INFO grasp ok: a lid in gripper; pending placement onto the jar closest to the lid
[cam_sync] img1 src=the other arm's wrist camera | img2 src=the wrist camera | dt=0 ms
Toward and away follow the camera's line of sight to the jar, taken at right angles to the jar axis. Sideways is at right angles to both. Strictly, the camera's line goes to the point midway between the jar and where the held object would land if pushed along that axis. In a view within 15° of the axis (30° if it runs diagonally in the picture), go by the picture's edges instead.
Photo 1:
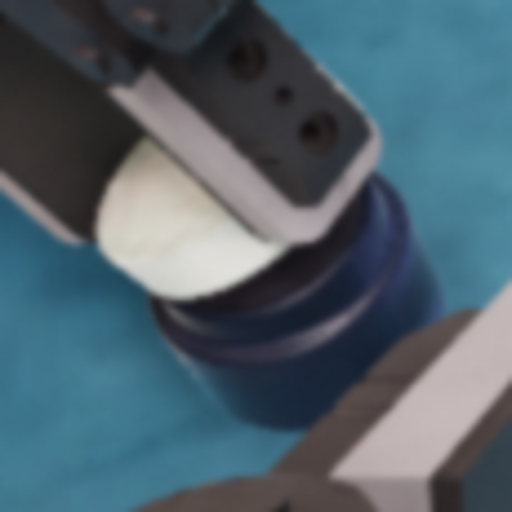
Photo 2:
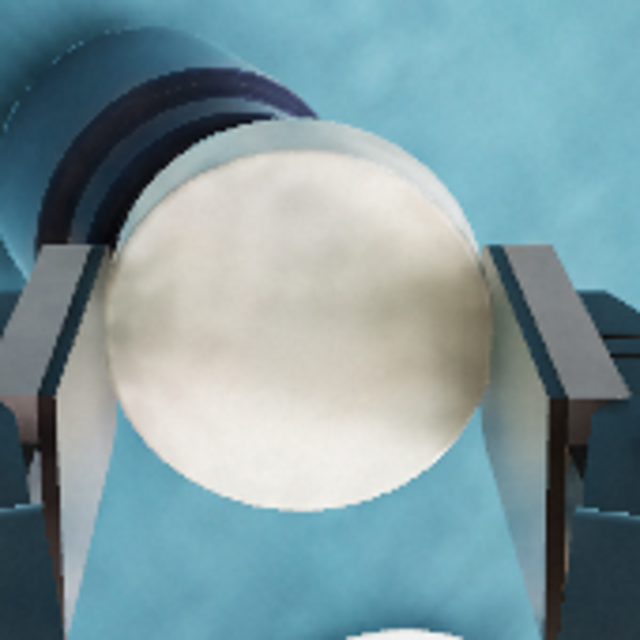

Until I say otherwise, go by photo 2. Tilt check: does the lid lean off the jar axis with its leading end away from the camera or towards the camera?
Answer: away

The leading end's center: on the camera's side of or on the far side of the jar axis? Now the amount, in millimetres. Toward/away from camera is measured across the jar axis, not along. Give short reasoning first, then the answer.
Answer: Photo 2: leading end at [296, 292], jar at [234, 264]
Photo 1: leading end at [256, 192], jar at [258, 222]
Let g be the gap along the axis, d the offset away from photo 2's camera, and s the offset downward in photo 2
s ≈ -2.5 mm
In photo 2 it looks 6.8 mm out along the axis: 0.53 g + 0.85 d + 0.01 s = 6.8
In photo 1 it looks 4.3 mm out along the axis: 0.64 g - 0.75 d + 0.19 s = 4.3
Solving: g = 9.7 mm, d = 2.0 mm
=> far side, 2.0 mm

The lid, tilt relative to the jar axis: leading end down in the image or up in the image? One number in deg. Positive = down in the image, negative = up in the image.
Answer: -19
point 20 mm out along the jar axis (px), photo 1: [214, 151]
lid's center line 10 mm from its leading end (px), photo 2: [296, 336]
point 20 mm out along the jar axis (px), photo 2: [310, 338]
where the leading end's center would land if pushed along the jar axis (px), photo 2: [259, 258]
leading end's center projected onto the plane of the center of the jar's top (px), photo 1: [276, 226]

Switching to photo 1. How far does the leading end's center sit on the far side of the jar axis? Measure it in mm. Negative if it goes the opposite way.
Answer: -2.5

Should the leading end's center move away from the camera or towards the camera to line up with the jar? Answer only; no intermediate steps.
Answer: away
